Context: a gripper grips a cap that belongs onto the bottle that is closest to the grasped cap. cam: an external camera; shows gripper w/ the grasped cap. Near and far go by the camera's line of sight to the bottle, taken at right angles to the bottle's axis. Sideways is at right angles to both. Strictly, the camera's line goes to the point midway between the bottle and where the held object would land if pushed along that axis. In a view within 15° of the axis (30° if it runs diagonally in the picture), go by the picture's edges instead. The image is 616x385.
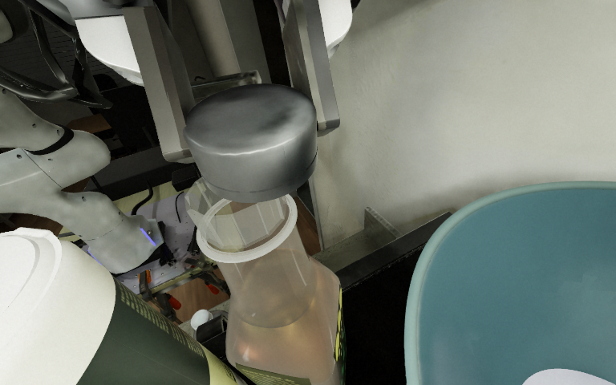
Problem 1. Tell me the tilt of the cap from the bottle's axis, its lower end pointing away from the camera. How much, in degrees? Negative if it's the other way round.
10.8
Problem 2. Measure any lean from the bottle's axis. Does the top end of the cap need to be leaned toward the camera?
No
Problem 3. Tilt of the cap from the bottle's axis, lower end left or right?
left
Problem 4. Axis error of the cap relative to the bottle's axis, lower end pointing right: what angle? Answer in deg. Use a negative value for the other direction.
-3.4
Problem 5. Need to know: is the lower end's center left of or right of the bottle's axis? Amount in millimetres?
right, 12.0 mm
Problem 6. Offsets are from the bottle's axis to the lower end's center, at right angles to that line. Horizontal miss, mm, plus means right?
12.0 mm
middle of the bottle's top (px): (232, 184)
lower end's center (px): (261, 160)
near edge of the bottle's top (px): (239, 213)
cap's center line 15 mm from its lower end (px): (253, 120)
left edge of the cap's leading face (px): (202, 176)
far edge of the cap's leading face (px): (248, 131)
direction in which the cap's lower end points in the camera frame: [0.01, 0.67, 0.74]
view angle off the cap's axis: 51.5°
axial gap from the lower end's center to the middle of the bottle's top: 5.8 mm
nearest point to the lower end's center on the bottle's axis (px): (226, 170)
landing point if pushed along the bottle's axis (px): (265, 174)
